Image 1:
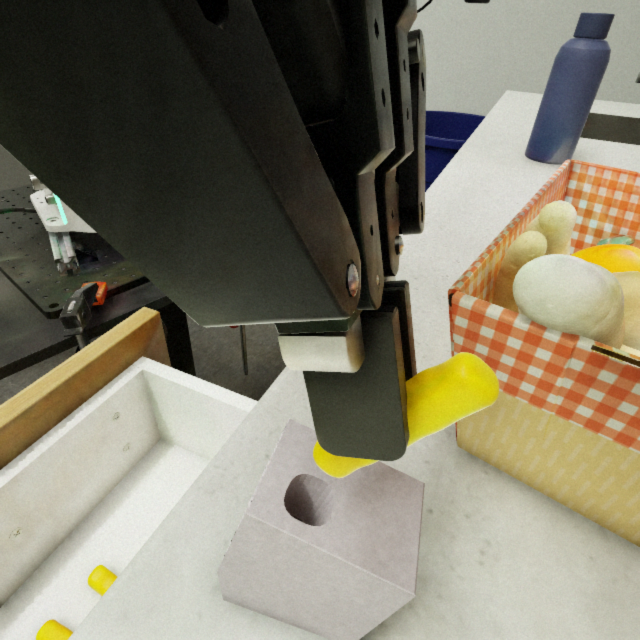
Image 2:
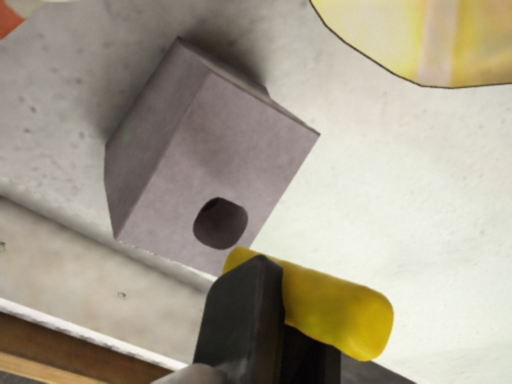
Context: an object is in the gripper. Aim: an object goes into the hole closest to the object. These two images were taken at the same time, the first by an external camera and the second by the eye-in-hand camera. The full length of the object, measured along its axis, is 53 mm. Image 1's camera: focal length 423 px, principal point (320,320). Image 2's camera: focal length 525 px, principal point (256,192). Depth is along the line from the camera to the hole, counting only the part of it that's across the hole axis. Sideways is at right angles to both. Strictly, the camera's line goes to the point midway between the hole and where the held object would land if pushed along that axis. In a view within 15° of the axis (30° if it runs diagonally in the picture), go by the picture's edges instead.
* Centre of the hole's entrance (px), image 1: (310,499)
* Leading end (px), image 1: (327,457)
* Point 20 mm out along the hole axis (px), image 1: (332,465)
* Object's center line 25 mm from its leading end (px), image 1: (391,422)
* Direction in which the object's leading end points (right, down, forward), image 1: [-0.64, 0.53, 0.55]
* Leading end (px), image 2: (238,270)
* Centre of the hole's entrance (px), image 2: (221,224)
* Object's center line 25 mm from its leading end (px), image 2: (289,292)
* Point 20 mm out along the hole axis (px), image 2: (240,257)
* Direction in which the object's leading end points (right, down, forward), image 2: [-0.49, -0.06, 0.87]
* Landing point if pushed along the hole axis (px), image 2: (217,231)
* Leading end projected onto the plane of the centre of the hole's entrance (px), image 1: (302,496)

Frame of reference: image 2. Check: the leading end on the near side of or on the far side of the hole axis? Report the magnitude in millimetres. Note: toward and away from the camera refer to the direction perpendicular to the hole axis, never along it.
1.6 mm to the far side

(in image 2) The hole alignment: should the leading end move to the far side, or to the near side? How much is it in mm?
1.6 mm to the near side

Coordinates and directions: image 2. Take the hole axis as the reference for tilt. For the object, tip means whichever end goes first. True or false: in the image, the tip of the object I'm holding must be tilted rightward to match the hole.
True

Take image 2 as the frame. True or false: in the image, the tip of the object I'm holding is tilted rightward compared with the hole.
False

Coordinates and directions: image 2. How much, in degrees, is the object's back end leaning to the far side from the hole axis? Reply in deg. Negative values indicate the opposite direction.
-12

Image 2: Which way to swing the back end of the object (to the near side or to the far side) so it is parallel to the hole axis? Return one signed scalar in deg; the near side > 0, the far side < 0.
-12

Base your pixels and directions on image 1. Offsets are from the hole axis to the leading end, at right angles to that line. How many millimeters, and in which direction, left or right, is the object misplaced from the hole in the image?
2.6 mm, left

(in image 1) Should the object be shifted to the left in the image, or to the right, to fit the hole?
It should be shifted to the right.
